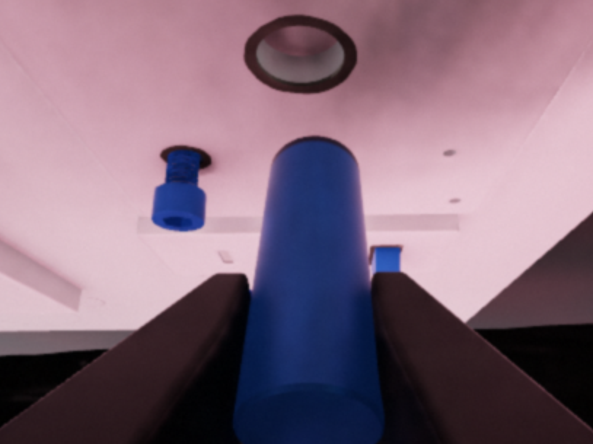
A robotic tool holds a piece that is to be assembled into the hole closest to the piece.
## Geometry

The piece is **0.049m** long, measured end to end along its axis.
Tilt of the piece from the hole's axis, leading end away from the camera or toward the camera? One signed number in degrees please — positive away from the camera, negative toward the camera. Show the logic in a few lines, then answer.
If it were straight, the piece would be seen about 62° from end-on
It's seen about 33° from end-on
Its back end leans 62 - 33 = 29° toward the camera, so its leading end points away from the camera
Final answer: 29

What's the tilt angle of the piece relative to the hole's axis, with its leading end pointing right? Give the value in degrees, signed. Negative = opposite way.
1

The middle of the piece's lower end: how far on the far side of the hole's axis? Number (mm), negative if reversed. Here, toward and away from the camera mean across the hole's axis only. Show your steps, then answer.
Leading end at (314, 173), hole at (300, 58)
Gap along the axis ≈ 24.5 mm
Pushed straight in, it lands at (314, 64)
Its miss has a component of 6.0 px away from the camera
Scale that way ≈ 3.46 px/mm
Offset = 6.0 / 3.46 = 1.7 mm
Final answer: 1.7
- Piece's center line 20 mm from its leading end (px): (313, 247)
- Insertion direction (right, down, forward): [-0.01, -0.92, 0.39]
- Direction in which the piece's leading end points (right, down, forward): [0.00, -0.62, 0.78]
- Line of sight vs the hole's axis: 49°
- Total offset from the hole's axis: 3.3 mm
